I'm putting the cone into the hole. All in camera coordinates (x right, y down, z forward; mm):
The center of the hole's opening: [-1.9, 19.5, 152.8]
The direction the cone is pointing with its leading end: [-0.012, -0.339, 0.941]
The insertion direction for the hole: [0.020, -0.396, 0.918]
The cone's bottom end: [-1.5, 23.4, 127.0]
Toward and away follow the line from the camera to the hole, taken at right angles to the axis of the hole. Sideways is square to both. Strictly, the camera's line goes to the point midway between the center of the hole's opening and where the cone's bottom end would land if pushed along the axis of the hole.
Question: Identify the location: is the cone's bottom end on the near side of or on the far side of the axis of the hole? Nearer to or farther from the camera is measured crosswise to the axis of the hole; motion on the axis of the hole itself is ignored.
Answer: Near side
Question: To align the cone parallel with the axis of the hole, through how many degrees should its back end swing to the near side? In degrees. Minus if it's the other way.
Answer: -4
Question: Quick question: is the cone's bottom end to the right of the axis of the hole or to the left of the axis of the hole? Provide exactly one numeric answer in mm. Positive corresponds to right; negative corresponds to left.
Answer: +1
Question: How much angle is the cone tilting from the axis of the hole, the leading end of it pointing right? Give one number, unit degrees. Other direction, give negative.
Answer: -2
